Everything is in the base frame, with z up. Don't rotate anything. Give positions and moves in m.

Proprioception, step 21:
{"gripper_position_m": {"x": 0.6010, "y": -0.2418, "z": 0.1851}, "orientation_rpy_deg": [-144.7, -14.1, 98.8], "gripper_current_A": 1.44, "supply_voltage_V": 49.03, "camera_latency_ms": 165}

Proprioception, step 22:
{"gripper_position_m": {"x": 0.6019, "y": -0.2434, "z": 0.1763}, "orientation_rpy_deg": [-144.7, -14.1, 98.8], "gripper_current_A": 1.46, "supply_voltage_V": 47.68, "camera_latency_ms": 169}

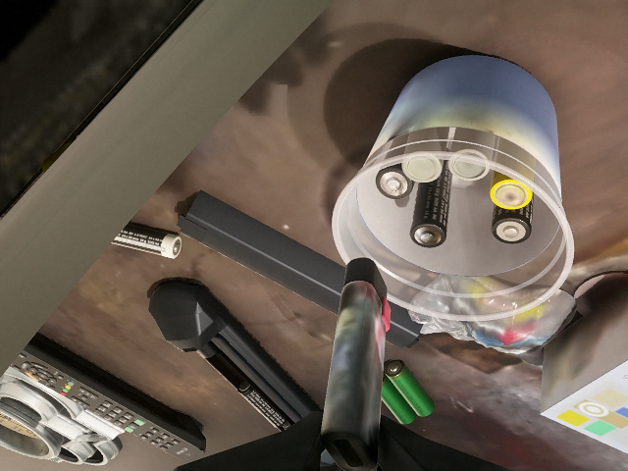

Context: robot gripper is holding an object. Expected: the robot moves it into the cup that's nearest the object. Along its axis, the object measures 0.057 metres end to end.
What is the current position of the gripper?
{"x": 0.6019, "y": -0.2434, "z": 0.1763}
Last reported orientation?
[-144.7, -14.1, 98.8]
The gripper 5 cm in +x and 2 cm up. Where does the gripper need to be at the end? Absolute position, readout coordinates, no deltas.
{"x": 0.6519, "y": -0.2434, "z": 0.1963}
